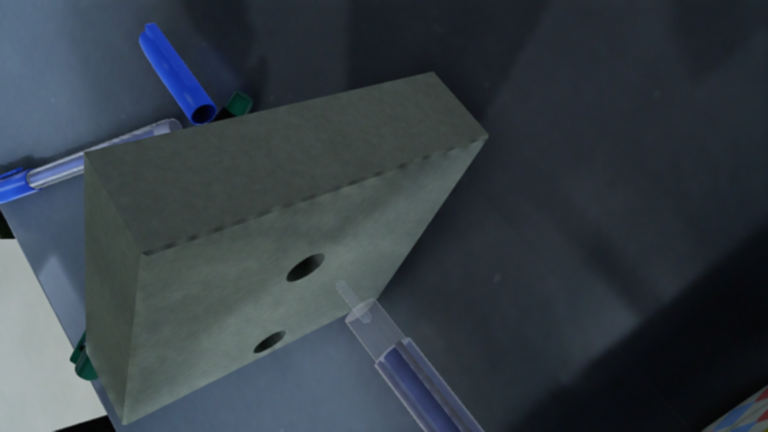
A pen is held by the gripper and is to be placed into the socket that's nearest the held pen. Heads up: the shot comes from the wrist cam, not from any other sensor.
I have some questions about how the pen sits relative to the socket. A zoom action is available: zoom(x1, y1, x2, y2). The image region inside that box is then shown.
zoom(230, 180, 480, 430)
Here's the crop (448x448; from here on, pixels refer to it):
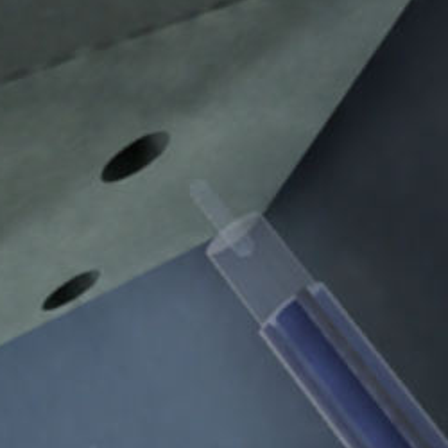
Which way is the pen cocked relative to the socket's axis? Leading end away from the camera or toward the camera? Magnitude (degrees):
Away, 1.5°
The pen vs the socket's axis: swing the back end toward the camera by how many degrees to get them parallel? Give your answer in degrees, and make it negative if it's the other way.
-1.5
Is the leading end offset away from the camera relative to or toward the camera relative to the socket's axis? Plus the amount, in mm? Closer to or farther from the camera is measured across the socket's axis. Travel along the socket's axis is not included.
Toward, 10.7 mm
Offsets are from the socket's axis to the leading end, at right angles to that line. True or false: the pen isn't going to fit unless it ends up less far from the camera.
False
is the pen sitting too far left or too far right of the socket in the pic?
too far right
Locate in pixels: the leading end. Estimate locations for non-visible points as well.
(194, 182)
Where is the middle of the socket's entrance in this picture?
(136, 157)
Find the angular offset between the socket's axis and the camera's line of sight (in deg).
70.1°
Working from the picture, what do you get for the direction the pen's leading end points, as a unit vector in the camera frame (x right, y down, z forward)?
[-0.61, -0.71, 0.35]
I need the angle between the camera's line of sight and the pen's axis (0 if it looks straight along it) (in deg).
71.5°
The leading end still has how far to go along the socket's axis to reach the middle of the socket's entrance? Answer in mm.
10.5 mm
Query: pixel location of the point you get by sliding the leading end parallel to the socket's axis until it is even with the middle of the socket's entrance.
(146, 113)
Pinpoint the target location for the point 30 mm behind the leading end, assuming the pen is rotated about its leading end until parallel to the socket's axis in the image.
(345, 401)
